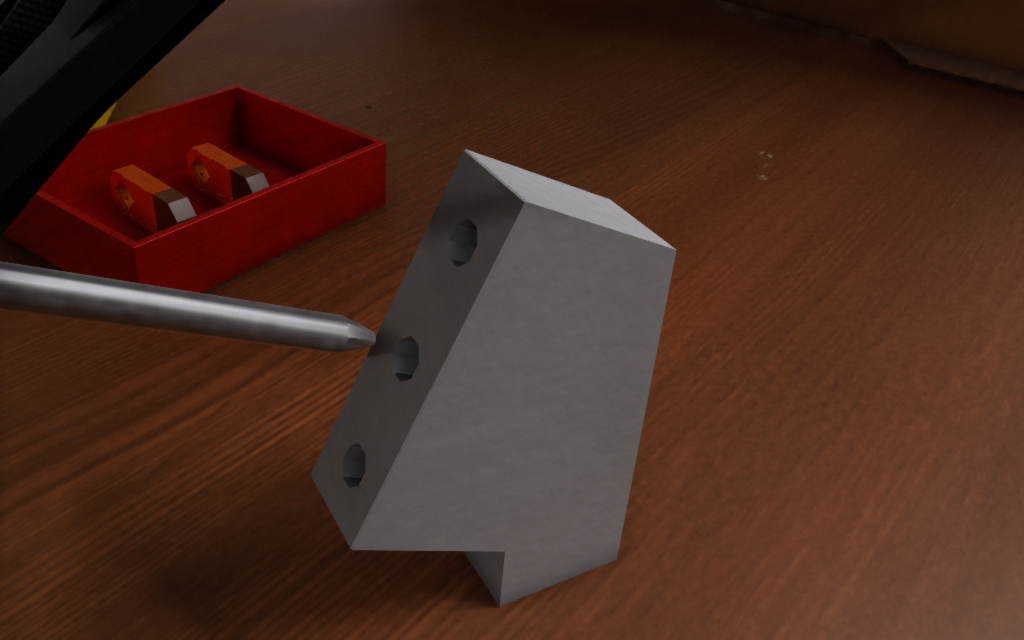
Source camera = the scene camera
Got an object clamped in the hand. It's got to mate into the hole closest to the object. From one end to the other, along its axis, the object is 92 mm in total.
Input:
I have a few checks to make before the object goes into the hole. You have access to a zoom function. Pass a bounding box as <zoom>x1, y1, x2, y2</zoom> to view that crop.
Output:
<zoom>240, 150, 580, 490</zoom>
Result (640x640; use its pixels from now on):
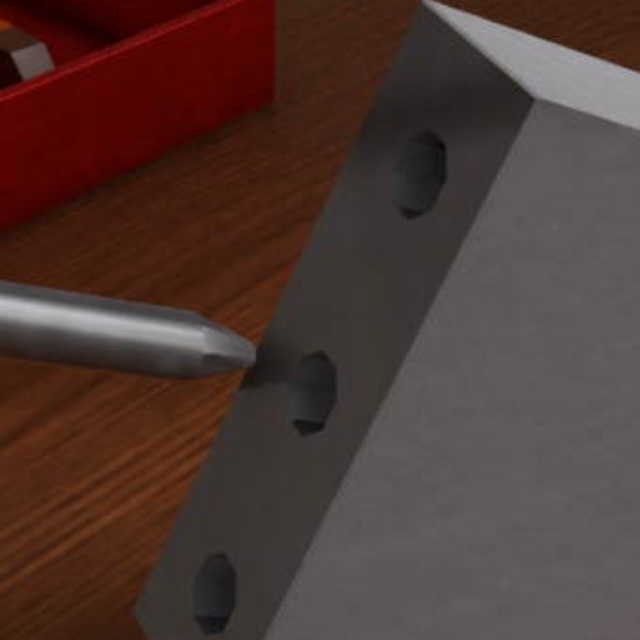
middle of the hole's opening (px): (312, 393)
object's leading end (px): (251, 356)
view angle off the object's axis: 58.2 degrees
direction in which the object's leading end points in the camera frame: [0.76, 0.13, 0.64]
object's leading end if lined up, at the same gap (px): (210, 376)
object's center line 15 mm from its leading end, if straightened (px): (117, 333)
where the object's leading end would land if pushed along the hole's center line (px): (354, 374)

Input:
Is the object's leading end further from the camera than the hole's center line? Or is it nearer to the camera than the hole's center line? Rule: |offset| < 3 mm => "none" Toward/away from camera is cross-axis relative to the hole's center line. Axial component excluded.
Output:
nearer

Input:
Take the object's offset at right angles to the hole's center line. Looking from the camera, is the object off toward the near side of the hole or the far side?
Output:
Near side

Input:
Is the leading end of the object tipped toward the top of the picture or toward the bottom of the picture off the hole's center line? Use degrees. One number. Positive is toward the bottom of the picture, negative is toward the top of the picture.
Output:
-1.5

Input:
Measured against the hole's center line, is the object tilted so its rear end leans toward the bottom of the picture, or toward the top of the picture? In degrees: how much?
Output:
down, 1.5 degrees

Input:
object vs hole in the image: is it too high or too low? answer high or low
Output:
high
